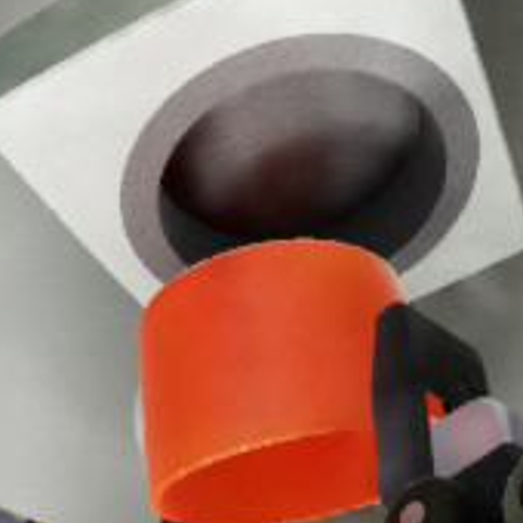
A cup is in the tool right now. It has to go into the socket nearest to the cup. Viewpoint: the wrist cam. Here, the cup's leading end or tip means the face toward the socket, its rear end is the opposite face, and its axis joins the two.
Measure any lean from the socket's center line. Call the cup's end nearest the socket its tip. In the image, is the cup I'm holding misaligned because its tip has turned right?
Yes
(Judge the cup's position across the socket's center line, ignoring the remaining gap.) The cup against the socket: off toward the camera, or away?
away
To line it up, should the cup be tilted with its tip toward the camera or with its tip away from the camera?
Tilt it 10° with its tip away from the camera.
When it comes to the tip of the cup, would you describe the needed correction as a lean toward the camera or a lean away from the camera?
Away
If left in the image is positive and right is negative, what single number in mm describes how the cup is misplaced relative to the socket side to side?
+13 mm
